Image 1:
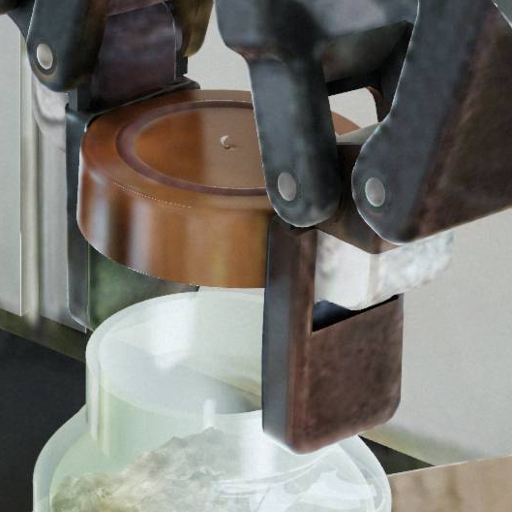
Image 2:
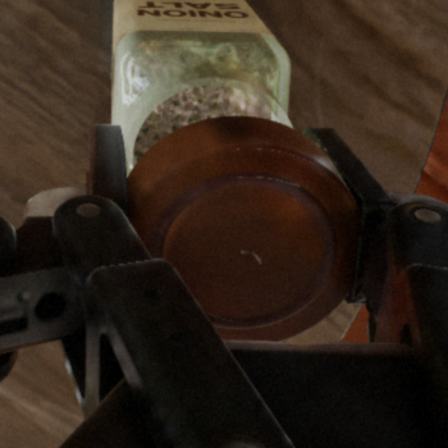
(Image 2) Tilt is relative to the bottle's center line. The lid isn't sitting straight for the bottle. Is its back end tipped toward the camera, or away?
Away

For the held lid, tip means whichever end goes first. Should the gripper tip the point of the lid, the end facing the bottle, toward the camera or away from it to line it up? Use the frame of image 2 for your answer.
Away from it

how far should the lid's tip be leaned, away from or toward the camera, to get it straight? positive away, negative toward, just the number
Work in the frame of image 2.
+4.0°

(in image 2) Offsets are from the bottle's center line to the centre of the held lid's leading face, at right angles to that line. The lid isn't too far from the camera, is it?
Yes, it is.
